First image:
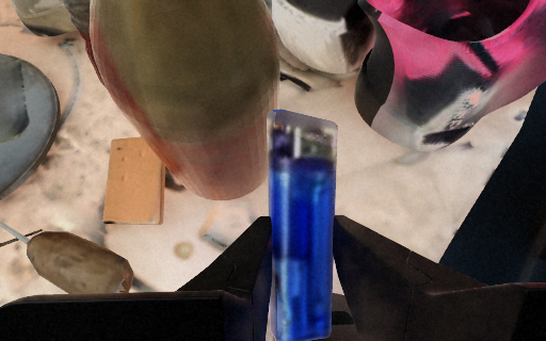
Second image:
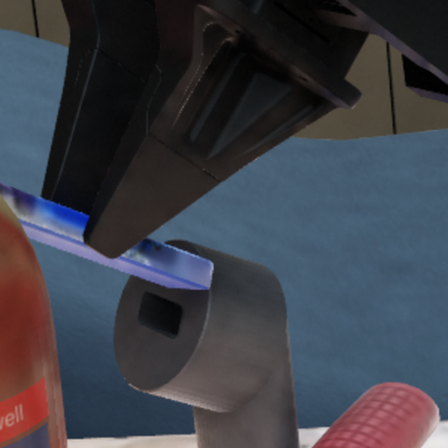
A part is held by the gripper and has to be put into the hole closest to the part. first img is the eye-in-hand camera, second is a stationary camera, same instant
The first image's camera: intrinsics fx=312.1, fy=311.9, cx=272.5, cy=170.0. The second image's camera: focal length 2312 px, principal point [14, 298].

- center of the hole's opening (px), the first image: [325, 318]
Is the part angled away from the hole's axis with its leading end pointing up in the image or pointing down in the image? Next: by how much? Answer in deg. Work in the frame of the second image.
down, 2°
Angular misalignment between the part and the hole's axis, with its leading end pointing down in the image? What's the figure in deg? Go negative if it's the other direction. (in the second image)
+2
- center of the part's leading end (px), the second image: [193, 275]
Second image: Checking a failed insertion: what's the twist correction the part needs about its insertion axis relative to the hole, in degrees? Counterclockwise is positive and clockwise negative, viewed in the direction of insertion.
-11°
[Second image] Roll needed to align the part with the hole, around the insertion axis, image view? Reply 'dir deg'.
cw 11
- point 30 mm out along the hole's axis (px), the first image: [326, 248]
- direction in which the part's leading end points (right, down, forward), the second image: [0.81, 0.28, 0.52]
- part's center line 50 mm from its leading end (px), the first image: [301, 204]
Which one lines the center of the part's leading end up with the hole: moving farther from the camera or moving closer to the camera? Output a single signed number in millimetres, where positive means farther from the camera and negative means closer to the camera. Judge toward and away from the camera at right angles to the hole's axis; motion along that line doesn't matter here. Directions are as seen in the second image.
+13
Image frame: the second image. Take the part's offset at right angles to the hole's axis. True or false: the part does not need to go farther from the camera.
False
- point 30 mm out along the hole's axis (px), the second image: [75, 290]
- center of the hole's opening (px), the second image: [159, 314]
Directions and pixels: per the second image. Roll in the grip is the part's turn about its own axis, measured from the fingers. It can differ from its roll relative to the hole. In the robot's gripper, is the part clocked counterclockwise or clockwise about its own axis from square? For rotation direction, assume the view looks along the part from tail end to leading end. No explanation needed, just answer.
counterclockwise
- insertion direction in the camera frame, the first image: [0.01, 0.99, 0.11]
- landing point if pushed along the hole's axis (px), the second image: [199, 277]
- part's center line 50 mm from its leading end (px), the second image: [50, 223]
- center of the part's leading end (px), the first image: [300, 335]
